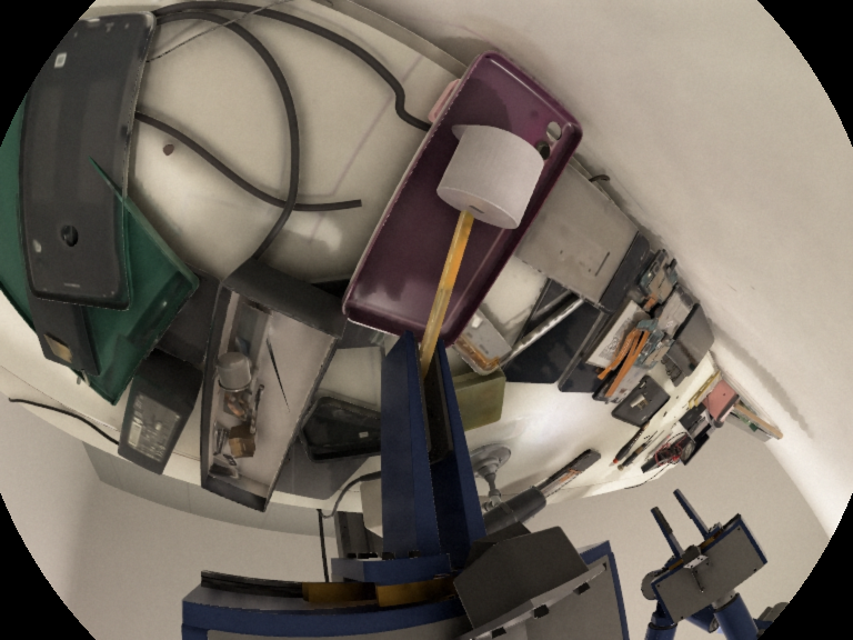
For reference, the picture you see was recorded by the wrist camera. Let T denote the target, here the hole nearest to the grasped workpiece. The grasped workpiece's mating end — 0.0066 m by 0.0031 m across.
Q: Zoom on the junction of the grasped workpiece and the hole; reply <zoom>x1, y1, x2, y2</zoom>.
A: <zoom>400, 170, 520, 290</zoom>
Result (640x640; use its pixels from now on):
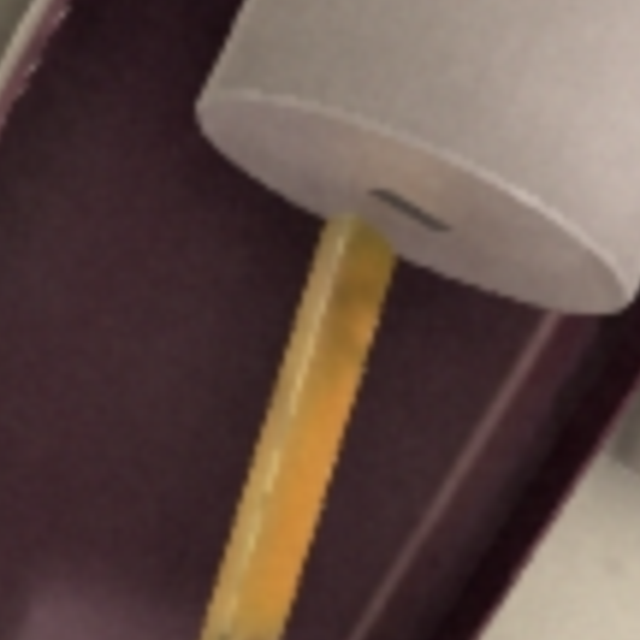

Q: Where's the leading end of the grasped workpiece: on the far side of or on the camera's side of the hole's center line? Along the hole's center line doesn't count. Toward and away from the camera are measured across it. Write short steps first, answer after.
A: Leading end at (364,226), hole at (411,210)
Gap along the axis ≈ 1.5 mm
Pushed straight in, it lands at (372,210)
Its miss has a component of 15.6 px away from the camera
Scale that way ≈ 2.74 px/mm
Offset = 15.6 / 2.74 = 5.7 mm
So: Far side

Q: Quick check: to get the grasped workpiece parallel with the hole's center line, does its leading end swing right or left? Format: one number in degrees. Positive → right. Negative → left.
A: 7

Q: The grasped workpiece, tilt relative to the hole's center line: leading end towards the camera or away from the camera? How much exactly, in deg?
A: Away, 7°

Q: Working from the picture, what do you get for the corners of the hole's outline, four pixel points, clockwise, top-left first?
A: (363,189), (387,189), (458,232), (433,230)

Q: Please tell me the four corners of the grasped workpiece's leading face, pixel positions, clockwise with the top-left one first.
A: (327,210), (351,208), (402,242), (377,243)

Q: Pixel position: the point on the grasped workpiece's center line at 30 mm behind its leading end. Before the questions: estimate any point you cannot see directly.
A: (259,569)

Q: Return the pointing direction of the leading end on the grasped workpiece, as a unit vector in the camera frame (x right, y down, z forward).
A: [0.30, -0.95, -0.03]

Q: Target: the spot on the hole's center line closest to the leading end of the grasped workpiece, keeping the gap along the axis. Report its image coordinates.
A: (403,227)

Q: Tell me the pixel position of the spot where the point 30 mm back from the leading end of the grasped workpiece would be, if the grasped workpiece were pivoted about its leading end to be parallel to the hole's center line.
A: (215,556)
